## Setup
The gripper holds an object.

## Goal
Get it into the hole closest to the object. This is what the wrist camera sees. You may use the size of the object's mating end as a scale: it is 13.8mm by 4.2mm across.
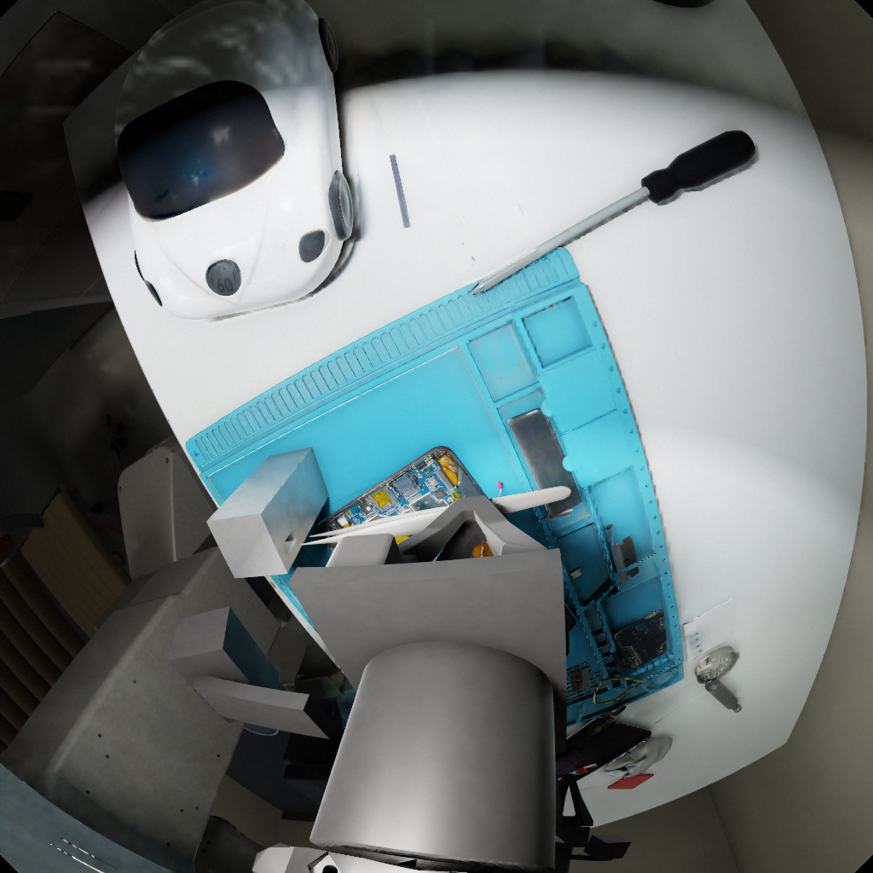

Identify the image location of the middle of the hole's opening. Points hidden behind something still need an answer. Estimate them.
(289,542)

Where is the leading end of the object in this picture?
(304,540)

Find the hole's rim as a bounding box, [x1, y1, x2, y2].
[283, 530, 296, 555]

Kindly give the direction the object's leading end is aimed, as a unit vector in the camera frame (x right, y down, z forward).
[-0.98, 0.21, 0.07]

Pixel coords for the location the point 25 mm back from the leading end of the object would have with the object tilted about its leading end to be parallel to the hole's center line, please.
(349,534)

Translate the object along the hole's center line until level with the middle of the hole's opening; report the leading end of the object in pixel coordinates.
(285,543)

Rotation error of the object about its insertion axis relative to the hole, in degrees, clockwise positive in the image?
+15

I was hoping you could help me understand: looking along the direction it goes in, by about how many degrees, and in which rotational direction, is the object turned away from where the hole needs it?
15° clockwise

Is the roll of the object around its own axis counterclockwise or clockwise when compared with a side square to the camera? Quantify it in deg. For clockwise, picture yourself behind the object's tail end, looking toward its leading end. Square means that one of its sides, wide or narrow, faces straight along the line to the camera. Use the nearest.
15 degrees counterclockwise

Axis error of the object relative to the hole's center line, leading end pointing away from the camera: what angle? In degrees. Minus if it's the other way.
-1

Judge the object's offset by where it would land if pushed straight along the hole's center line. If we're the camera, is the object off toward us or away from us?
toward us

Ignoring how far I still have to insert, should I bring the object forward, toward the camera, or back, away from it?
I should bring it back.

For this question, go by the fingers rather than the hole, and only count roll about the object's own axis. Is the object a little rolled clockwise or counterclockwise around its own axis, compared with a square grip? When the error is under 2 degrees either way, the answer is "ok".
Clockwise

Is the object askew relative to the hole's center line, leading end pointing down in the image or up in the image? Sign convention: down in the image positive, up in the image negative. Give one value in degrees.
+1

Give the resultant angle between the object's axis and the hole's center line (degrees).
1
